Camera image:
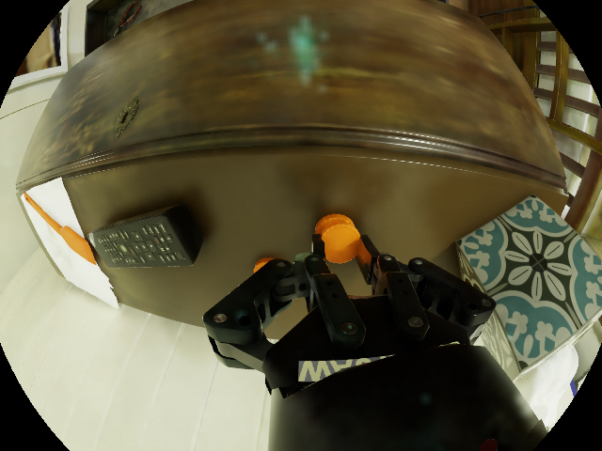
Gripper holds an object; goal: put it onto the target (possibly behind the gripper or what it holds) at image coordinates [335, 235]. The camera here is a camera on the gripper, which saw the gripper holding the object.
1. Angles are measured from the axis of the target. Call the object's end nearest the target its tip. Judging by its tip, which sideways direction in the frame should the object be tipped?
Right
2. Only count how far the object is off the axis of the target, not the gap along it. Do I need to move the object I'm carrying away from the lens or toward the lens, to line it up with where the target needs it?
I need to move it toward the lens.
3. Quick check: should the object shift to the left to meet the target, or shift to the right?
It should shift to the left.
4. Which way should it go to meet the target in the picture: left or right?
Left
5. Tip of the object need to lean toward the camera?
Yes
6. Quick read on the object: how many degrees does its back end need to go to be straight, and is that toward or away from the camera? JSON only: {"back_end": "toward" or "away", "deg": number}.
{"back_end": "away", "deg": 14.3}
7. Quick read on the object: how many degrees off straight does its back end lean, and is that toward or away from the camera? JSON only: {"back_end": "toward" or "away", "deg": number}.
{"back_end": "toward", "deg": 14.3}
